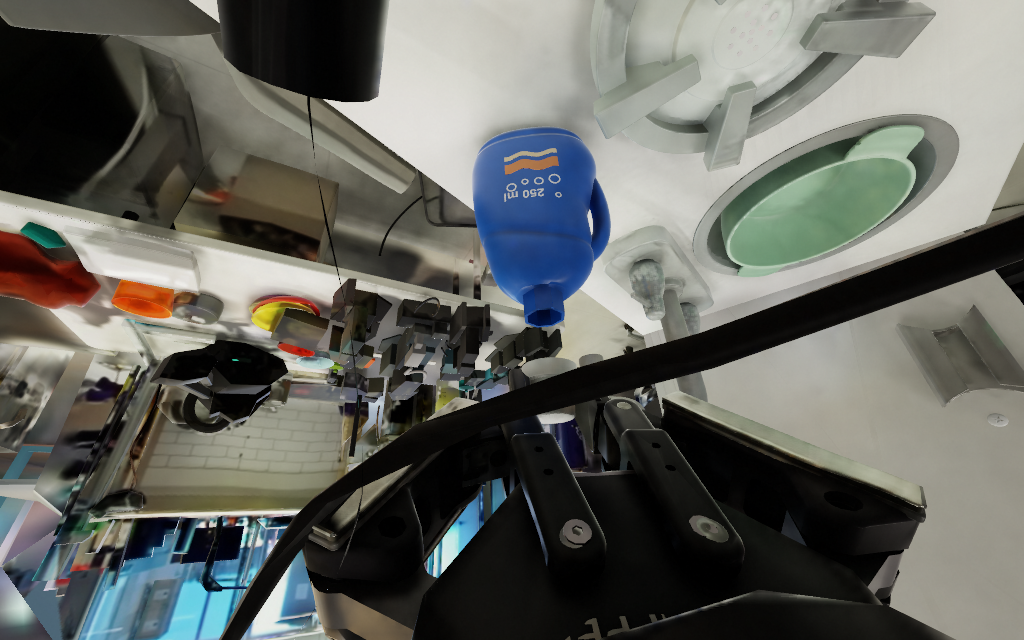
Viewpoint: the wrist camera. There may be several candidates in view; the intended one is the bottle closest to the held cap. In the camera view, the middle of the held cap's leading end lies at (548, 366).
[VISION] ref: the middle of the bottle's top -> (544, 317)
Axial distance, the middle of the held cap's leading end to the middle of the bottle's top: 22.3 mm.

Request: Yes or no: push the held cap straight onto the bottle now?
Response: No. Move the held cap 5.6 mm toward the camera. Then guide it straight on.

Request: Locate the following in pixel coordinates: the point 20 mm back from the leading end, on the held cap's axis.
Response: (552, 410)

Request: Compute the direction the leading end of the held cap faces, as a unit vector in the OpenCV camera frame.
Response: [-0.04, -0.88, 0.47]

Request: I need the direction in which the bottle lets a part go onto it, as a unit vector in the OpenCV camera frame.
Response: [-0.05, -0.88, 0.47]

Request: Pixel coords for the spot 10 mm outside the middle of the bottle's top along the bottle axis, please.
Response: (546, 337)

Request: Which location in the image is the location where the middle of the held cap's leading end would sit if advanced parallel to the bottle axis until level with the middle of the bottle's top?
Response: (544, 323)
